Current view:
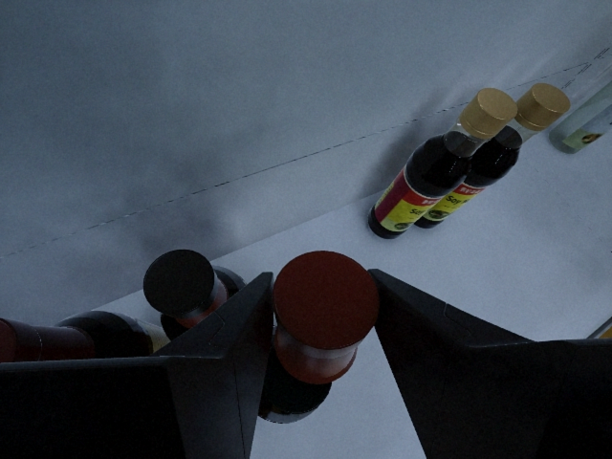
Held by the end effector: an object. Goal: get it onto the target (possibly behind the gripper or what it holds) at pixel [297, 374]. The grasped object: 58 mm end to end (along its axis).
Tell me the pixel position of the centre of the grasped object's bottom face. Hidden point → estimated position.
[316, 339]
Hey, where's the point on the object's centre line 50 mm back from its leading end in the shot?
[326, 304]
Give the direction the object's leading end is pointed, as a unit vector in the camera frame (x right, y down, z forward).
[-0.04, 0.55, 0.84]
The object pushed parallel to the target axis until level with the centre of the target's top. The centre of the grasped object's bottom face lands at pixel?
[314, 340]
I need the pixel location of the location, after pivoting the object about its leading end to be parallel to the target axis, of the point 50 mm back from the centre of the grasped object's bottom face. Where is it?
[343, 327]
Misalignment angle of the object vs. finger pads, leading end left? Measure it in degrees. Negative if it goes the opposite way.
1
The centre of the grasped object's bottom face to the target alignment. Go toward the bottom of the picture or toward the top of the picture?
Down
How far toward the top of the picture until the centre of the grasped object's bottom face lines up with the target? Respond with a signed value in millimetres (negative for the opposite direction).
-14.7
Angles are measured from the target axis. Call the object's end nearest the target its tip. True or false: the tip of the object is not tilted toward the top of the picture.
True
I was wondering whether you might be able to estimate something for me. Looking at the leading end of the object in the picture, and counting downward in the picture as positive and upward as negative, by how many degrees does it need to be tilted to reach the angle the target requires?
-8°
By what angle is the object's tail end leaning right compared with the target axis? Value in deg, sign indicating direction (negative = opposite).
-6
